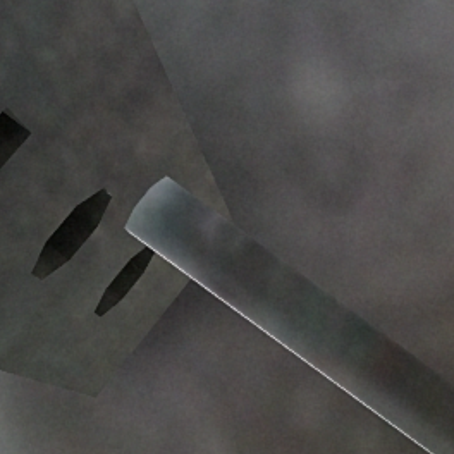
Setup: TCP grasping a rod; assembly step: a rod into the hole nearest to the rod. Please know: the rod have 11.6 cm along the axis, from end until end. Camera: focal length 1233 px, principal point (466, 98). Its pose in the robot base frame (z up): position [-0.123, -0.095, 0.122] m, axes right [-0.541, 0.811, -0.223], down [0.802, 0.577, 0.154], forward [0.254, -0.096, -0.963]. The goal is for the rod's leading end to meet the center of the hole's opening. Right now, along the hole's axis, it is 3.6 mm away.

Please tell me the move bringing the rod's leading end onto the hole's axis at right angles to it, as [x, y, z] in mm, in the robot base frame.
[5.6, 0.0, -0.4]
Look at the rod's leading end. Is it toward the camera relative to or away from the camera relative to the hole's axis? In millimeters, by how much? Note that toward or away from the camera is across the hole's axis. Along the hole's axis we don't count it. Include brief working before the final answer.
Leading end at (147, 204), hole at (72, 234)
Gap along the axis ≈ 3.6 mm
Pushed straight in, it lands at (106, 173)
Its miss has a component of 12.4 px toward the camera
Scale that way ≈ 4.05 px/mm
Offset = 12.4 / 4.05 = 3.1 mm
Answer: 3.1 mm toward
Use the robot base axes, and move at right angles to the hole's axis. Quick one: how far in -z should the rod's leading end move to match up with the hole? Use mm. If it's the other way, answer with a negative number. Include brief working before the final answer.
Move down in the image ≈ 4.7 mm, along [0.87, 0.00, 0.49]
Move away from the camera ≈ 3.1 mm, along [0.49, 0.00, -0.87]
z: 4.7 × 0.49 + 3.1 × -0.87 = -0.4 mm
Answer: +0.4
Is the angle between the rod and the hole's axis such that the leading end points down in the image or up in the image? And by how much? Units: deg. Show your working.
Leading end at (147, 204)
20 mm back along its center line: (382, 375)
If it were straight, that would be at (380, 378)
The difference has a component of 3.8 px up in the image
At about 15.2 px/mm, that's 3.8 / 15.2 = 0.2 mm
Its rear end leans asin(0.2 / 20) = 1° that way, so its leading end points down in the image
Answer: 1° down
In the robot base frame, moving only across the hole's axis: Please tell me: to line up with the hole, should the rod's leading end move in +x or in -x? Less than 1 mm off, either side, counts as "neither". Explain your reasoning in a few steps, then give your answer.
Move down in the image ≈ 4.7 mm, along [0.87, 0.00, 0.49]
Move away from the camera ≈ 3.1 mm, along [0.49, 0.00, -0.87]
x: 4.7 × 0.87 + 3.1 × 0.49 = 5.6 mm
Answer: +x
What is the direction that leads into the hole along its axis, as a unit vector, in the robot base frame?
[0.00, -1.00, 0.00]
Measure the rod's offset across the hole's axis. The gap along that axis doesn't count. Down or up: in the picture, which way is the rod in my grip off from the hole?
up
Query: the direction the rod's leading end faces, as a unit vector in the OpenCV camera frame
[-0.82, -0.57, 0.10]
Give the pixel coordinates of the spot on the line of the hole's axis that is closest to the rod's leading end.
(112, 264)
